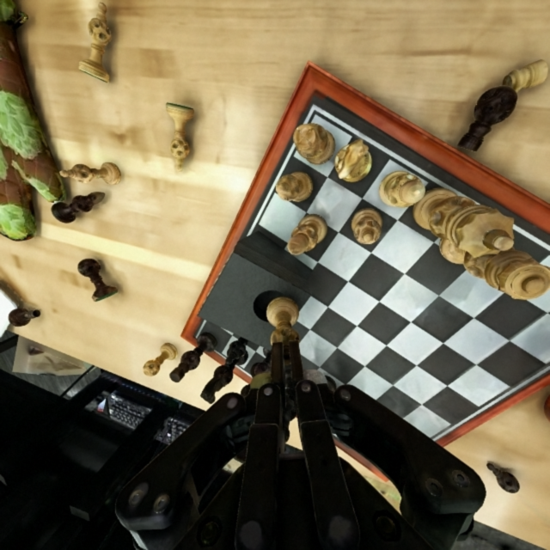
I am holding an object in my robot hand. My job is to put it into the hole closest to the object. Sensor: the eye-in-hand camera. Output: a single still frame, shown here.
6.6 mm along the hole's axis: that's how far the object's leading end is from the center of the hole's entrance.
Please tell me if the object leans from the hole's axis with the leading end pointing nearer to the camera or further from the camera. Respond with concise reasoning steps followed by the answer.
Leading end at [282, 310]
50 mm back along its center line: [284, 344]
If it were straight, that would be at [285, 347]
The difference has a component of 2.2 px nearer to the camera
At about 1.13 px/mm, that's 2.2 / 1.13 = 1.9 mm
Its tail end leans asin(1.9 / 50) = 2° that way, so its leading end points further from the camera
Answer: Further

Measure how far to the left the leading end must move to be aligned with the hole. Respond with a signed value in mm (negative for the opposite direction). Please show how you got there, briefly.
Leading end at [282, 310], hole at [271, 306]
Gap along the axis ≈ 6.6 mm
Pushed straight in, it lands at [282, 306]
Its miss has a component of 10.7 px to the right
Scale that way ≈ 1.09 px/mm
Offset = 10.7 / 1.09 = 9.8 mm
Answer: +9.8

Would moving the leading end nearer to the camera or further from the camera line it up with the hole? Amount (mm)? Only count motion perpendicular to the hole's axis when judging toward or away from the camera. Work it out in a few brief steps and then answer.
Leading end at [282, 310], hole at [271, 306]
Gap along the axis ≈ 6.6 mm
Pushed straight in, it lands at [282, 306]
Its miss has a component of 0.4 px further from the camera
Scale that way ≈ 0.95 px/mm
Offset = 0.4 / 0.95 = 0.4 mm
Answer: Nearer, 0.4 mm
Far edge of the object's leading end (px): [282, 324]
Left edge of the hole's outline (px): [253, 307]
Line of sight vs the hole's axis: 30°
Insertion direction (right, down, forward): [-0.01, -0.39, 0.92]
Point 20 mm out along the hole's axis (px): [271, 318]
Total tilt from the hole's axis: 2°
